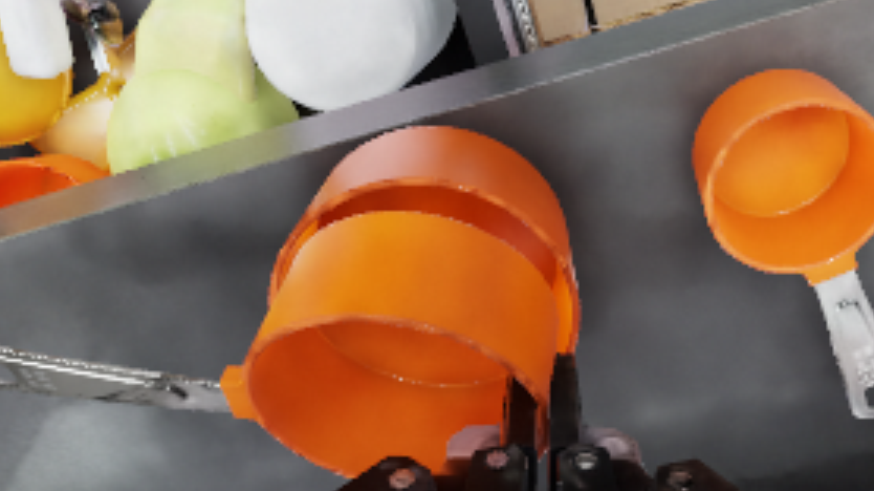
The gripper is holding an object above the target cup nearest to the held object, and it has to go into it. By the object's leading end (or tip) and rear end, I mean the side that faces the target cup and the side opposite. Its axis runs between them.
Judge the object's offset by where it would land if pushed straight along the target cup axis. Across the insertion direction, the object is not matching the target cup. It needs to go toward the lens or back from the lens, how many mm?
Back from the lens, 15.2 mm.
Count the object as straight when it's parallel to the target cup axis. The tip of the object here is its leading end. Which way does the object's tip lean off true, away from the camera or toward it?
Toward
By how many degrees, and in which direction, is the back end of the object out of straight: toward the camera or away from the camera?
19°, away from the camera
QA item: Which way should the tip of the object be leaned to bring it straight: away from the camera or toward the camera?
The tip should be leaned 19° away from the camera.
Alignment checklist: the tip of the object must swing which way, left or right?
left
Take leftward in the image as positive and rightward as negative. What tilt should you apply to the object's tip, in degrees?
2°
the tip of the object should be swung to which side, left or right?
left
